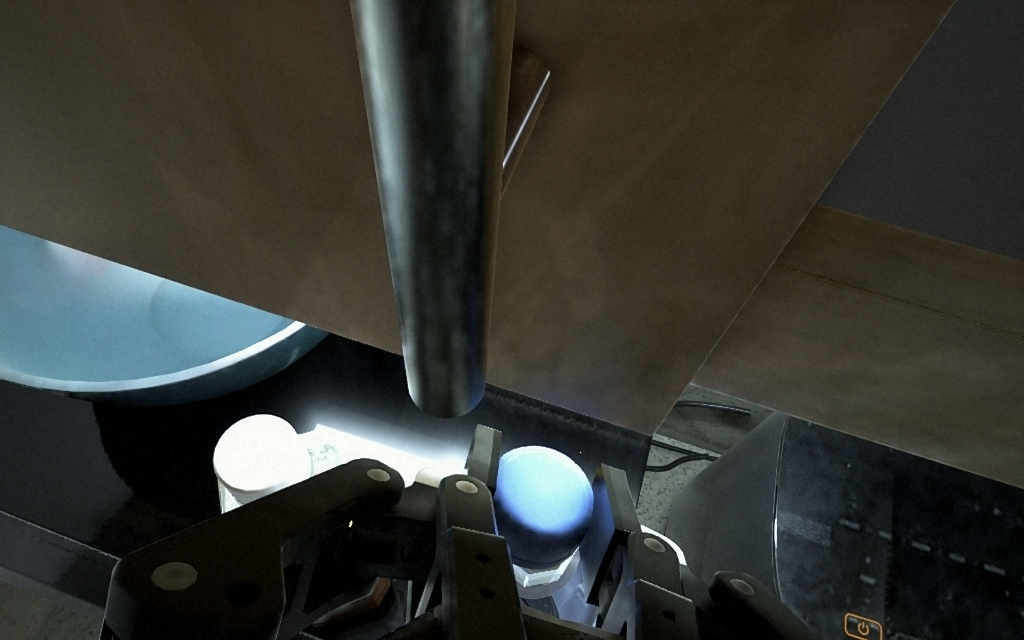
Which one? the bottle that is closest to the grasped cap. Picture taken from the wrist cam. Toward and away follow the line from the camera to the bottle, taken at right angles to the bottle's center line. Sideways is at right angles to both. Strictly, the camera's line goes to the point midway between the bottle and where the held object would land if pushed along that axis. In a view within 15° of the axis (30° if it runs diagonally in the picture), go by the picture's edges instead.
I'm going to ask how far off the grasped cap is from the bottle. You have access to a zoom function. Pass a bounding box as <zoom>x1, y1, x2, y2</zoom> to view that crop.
<zoom>410, 440, 610, 640</zoom>
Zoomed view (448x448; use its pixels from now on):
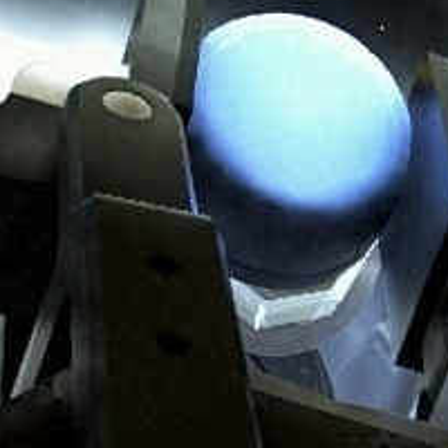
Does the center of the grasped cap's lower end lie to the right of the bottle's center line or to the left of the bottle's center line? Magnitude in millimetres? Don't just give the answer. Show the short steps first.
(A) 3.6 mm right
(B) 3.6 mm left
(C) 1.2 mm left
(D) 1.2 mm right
Lower end at (270, 169), bottle at (283, 208)
Gap along the axis ≈ 12.5 mm
Pushed straight on, it lands at (260, 194)
Its miss has a component of 27.0 px left
Scale that way ≈ 7.45 px/mm
Offset = 27.0 / 7.45 = 3.6 mm
Answer: B
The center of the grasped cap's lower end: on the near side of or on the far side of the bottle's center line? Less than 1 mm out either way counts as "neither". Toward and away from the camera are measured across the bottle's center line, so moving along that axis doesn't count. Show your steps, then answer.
Lower end at (270, 169), bottle at (283, 208)
Gap along the axis ≈ 12.5 mm
Pushed straight on, it lands at (260, 194)
Its miss has a component of 1.6 px to the far side
Scale that way ≈ 7.37 px/mm
Offset = 1.6 / 7.37 = 0.2 mm
Answer: neither
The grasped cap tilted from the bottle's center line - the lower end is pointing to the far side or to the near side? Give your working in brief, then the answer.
If it were straight, the grasped cap would be seen about 17° from end-on
It's seen about 33° from end-on
Its top leans 33 - 17 = 16° to the far side, so its lower end points to the near side
Answer: near side
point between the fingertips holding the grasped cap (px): (292, 81)
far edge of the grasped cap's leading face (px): (310, 74)
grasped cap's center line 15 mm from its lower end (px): (301, 107)
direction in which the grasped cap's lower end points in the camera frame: [-0.23, 0.71, 0.67]
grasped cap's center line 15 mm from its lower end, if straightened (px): (284, 134)
